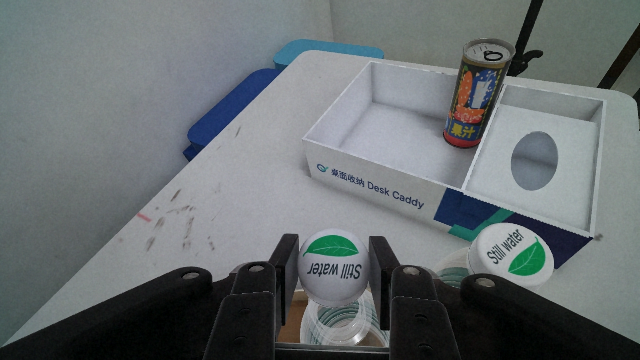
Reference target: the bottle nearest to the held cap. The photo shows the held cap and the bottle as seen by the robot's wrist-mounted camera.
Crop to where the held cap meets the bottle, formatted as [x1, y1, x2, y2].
[240, 190, 410, 360]
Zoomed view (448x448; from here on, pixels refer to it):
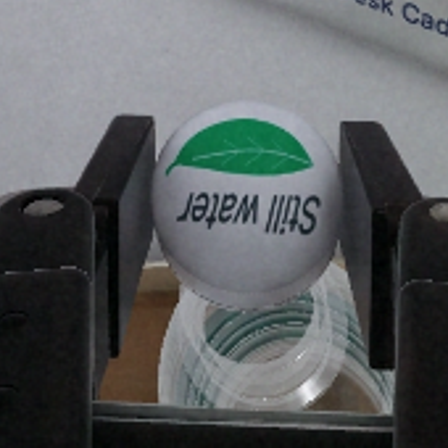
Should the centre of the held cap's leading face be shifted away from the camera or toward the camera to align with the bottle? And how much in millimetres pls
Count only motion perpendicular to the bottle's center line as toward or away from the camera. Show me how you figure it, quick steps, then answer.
Lower end at (247, 213), bottle at (251, 294)
Gap along the axis ≈ 4.1 mm
Pushed straight on, it lands at (249, 221)
Its miss has a component of 69.2 px away from the camera
Scale that way ≈ 5.68 px/mm
Offset = 69.2 / 5.68 = 12.2 mm
=> 12.2 mm toward
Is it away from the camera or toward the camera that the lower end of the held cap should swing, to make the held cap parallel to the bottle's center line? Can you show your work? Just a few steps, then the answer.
If it were straight, the held cap would be seen about 23° from end-on
It's seen about 14° from end-on
Its tail end leans 23 - 14 = 9° toward the camera, so its lower end points away from the camera
=> toward
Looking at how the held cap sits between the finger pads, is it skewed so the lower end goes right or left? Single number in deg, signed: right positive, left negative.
0
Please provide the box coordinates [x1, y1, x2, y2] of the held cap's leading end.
[156, 126, 339, 311]
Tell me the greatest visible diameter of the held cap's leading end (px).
188
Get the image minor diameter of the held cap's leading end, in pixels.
183
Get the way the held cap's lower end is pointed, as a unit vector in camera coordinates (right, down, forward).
[0.05, 0.52, 0.85]
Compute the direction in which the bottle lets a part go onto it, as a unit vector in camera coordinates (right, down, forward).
[0.15, 0.63, 0.77]
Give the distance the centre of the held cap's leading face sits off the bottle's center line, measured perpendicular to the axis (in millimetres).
12.7
